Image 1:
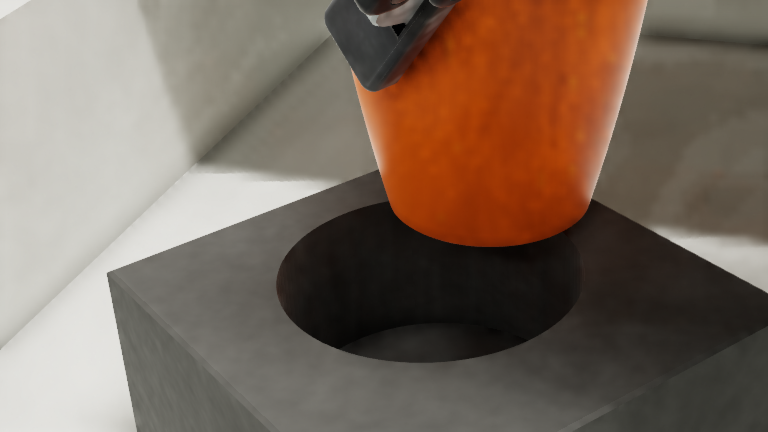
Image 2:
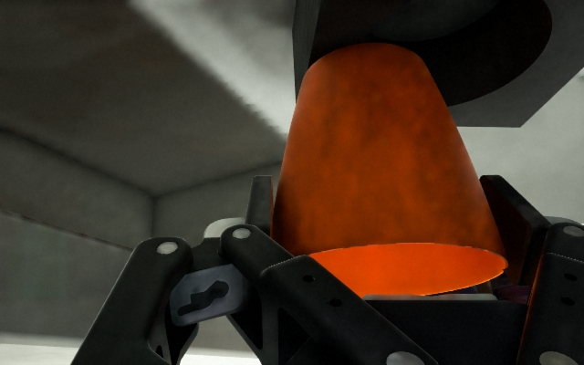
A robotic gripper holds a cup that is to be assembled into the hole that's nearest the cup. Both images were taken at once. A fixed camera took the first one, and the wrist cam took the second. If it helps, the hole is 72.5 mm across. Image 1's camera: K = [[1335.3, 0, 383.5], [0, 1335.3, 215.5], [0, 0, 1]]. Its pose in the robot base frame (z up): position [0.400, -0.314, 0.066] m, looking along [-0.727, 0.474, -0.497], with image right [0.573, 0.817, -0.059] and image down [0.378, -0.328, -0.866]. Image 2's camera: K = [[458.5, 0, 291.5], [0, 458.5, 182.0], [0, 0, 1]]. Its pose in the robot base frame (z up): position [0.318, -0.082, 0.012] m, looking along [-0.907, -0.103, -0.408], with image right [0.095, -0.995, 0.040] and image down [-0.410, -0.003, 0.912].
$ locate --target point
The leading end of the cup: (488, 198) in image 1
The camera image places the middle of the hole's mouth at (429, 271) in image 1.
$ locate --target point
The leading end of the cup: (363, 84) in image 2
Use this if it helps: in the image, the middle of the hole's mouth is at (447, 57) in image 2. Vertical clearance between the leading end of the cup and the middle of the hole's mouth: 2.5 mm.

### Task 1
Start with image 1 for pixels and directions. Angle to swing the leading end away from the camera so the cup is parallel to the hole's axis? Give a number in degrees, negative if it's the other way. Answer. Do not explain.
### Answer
0
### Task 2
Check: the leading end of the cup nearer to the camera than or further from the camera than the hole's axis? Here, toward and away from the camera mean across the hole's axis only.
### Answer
Further
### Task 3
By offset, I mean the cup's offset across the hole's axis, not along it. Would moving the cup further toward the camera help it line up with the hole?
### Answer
Yes
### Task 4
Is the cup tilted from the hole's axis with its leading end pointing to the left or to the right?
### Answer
Left
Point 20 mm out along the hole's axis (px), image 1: (425, 197)
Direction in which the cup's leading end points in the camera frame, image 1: [0.03, 0.87, 0.49]
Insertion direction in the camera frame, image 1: [0.06, 0.87, 0.50]
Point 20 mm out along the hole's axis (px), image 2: (457, 101)
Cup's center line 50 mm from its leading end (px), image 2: (374, 197)
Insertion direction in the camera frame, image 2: [-0.04, -0.91, 0.41]
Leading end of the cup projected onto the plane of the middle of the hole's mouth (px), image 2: (362, 79)
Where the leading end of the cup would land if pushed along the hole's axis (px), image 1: (489, 207)
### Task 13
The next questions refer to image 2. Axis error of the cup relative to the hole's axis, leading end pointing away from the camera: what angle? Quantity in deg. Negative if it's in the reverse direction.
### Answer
1
